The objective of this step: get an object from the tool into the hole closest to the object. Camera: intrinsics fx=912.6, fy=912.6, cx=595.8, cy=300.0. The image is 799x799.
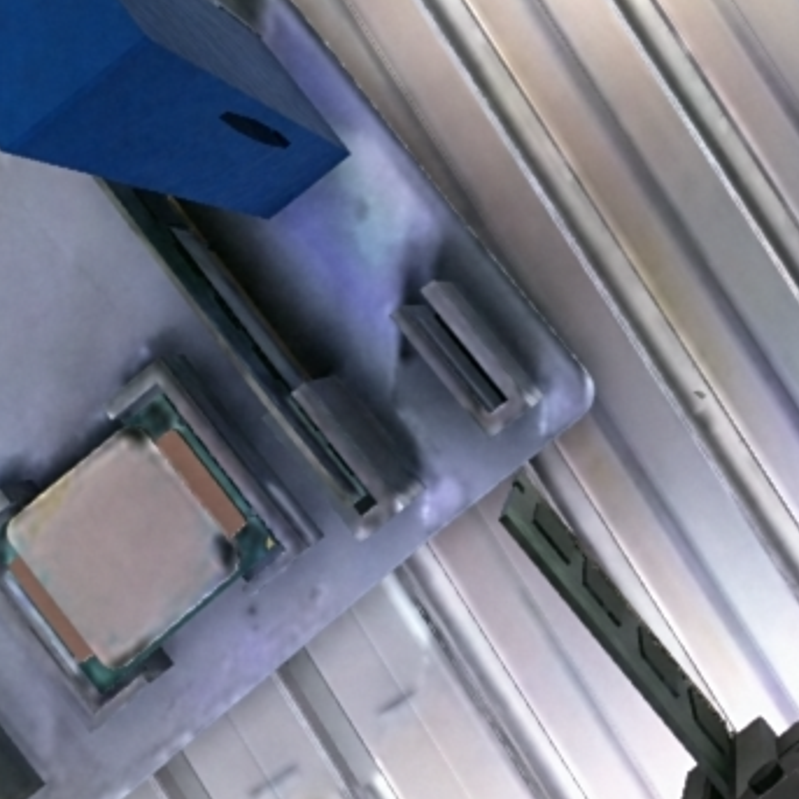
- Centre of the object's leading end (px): (511, 492)
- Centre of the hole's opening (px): (258, 131)
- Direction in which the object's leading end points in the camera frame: [-0.63, -0.78, -0.03]
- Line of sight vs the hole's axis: 68°
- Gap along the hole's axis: 82.5 mm
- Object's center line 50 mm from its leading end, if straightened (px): (697, 732)
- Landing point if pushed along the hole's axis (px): (210, 106)

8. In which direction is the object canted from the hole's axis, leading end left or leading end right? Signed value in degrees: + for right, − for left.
-1

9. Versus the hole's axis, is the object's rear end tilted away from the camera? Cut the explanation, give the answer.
Yes

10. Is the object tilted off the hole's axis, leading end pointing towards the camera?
Yes

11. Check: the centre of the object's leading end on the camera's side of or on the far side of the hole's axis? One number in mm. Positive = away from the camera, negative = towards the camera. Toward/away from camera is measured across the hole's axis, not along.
-20.5

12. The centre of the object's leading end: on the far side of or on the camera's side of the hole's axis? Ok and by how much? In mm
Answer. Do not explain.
Camera's side, 20.5 mm
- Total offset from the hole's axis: 20.9 mm
